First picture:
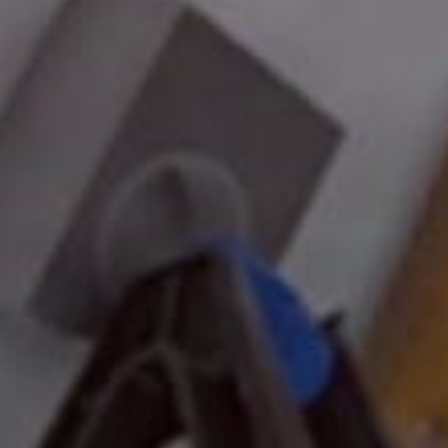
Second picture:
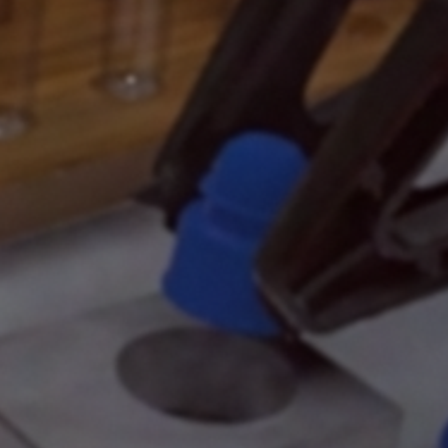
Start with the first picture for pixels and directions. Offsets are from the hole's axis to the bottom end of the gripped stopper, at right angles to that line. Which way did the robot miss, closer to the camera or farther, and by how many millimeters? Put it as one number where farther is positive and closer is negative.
+2.4 mm
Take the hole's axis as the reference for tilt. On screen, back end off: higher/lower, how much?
Lower, 8°
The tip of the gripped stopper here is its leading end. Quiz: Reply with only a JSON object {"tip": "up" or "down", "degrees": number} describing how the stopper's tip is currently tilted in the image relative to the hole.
{"tip": "up", "degrees": 8}
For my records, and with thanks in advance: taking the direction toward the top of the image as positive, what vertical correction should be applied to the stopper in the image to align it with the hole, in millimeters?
+4.6 mm
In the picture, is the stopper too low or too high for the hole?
It's too low in the picture.
